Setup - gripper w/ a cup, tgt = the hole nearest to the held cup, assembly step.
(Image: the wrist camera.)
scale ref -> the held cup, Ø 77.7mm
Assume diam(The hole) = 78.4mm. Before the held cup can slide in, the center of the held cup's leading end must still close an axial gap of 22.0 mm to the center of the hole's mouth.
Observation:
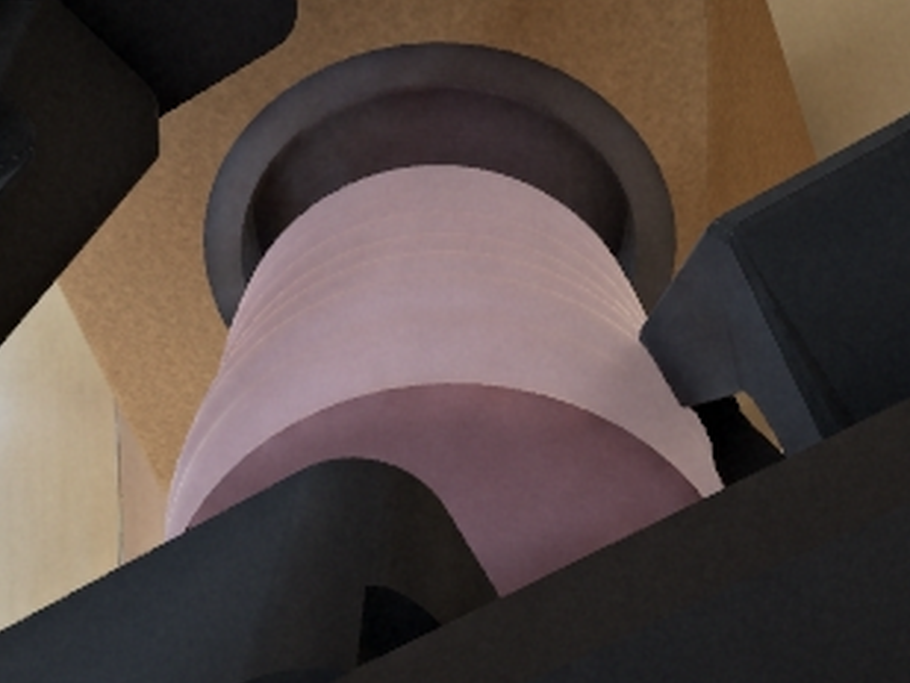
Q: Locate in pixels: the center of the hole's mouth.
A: [437, 270]
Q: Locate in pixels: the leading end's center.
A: [436, 374]
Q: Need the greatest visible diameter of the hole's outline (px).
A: 397 px
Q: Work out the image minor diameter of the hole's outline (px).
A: 331 px
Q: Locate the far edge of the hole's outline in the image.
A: [433, 415]
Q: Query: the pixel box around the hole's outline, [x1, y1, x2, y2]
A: [241, 83, 636, 415]
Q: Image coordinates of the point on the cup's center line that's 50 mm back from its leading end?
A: [434, 478]
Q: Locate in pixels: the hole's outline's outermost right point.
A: [635, 274]
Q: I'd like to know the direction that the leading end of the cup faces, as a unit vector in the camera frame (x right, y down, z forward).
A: [0.04, -0.36, 0.93]
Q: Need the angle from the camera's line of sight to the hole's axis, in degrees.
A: 35°
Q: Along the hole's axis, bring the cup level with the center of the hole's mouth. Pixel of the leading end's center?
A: [438, 304]
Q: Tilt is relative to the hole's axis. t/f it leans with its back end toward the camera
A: true
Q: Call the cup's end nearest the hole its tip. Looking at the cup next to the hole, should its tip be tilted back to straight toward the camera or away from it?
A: Its tip should be tilted back toward the camera.
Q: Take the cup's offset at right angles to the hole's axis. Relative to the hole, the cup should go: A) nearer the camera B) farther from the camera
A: A
